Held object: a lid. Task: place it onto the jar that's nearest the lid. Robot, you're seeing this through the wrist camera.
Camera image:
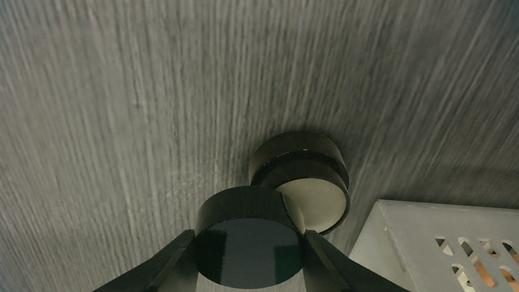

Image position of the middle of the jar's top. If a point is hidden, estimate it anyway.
(304, 210)

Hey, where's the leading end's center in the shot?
(249, 224)

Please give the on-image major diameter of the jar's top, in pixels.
94

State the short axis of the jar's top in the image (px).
64

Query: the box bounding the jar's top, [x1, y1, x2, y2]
[257, 175, 350, 241]

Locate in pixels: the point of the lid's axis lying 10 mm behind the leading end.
(249, 244)

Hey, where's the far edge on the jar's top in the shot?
(305, 240)

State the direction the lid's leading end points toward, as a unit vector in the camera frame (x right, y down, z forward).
[-0.02, -0.59, 0.81]

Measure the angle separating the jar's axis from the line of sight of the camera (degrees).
48

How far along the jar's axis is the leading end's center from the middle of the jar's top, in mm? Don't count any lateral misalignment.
4 mm

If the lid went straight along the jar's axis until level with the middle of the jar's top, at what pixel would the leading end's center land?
(249, 216)

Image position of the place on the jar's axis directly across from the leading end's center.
(305, 218)

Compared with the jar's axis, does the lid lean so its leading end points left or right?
Right

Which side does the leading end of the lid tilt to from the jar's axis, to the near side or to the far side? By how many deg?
0°

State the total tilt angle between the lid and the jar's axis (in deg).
2
